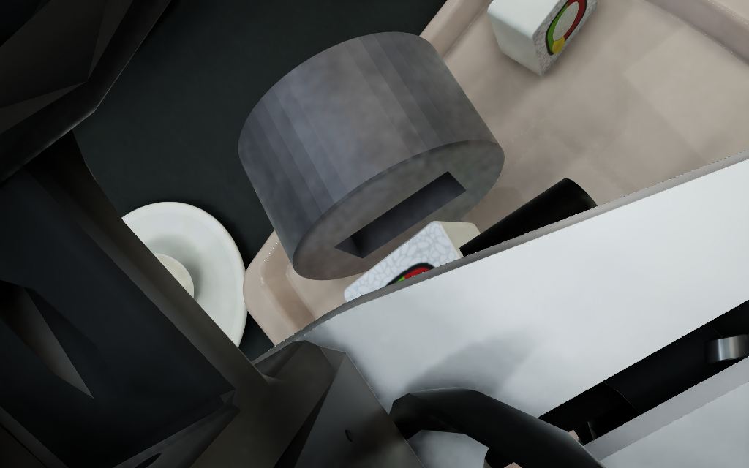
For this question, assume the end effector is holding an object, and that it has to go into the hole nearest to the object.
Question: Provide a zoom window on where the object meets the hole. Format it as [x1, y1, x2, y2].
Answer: [230, 90, 530, 390]
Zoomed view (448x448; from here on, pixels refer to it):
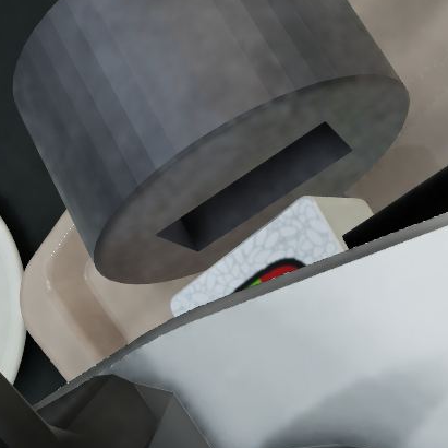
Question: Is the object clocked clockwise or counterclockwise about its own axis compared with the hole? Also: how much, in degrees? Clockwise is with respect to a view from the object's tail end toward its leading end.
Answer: counterclockwise, 16°
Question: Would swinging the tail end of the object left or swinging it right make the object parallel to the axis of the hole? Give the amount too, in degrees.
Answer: 0°
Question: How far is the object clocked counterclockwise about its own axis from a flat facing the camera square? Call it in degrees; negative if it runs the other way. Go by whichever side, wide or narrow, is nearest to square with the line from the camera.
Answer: 28
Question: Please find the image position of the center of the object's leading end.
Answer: [262, 247]
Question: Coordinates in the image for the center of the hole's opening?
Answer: [256, 191]
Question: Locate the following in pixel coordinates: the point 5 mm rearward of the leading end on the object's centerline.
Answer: [275, 269]
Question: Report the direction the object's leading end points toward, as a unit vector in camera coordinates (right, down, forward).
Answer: [-0.46, -0.83, 0.32]
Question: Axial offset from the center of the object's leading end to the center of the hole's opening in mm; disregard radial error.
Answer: 10 mm
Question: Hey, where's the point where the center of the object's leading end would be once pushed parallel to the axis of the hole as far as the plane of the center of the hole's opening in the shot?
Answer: [237, 202]
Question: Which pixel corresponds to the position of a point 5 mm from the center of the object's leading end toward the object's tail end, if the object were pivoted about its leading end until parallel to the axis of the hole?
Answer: [275, 269]
